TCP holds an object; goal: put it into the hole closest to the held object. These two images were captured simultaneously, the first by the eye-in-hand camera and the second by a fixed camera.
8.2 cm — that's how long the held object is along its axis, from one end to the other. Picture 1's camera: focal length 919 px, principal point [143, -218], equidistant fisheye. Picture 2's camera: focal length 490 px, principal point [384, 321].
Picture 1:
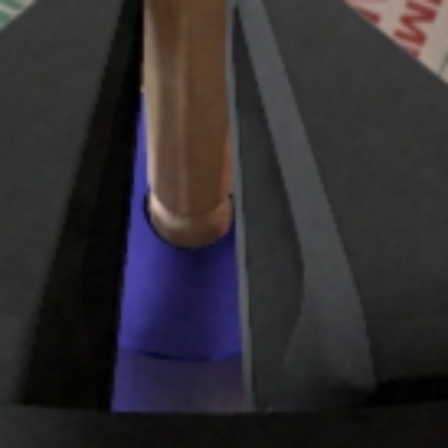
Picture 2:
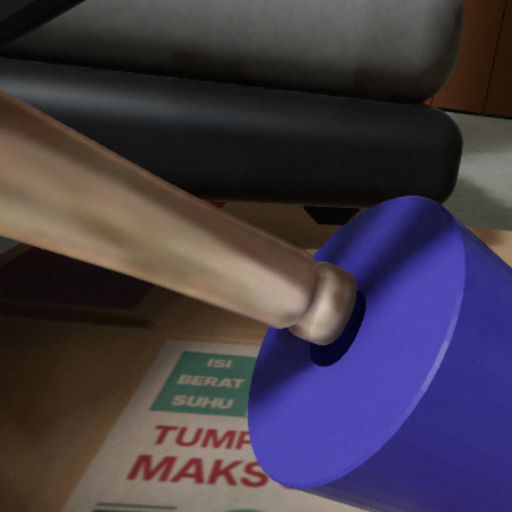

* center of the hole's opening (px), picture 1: [186, 211]
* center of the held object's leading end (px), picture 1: [190, 216]
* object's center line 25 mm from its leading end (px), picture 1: [189, 124]
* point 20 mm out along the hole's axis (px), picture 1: [199, 149]
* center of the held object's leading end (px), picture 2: [333, 308]
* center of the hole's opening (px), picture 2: [336, 327]
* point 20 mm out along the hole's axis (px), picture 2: [247, 276]
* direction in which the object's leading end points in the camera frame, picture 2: [0.71, 0.31, 0.63]
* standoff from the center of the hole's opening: 3.0 mm
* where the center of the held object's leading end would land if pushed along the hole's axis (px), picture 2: [345, 315]
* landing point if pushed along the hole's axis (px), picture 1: [188, 224]
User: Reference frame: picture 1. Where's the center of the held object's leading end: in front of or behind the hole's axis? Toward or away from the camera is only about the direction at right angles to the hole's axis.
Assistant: in front
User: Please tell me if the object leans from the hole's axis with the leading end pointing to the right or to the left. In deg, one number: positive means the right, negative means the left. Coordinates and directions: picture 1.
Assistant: 7
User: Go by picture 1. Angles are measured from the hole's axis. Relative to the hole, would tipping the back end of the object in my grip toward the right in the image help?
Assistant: Yes
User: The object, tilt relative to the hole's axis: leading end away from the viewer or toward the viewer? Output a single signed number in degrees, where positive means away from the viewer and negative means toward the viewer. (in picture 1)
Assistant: -4
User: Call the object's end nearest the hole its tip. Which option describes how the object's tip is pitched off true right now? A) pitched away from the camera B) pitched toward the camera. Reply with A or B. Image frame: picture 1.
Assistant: B
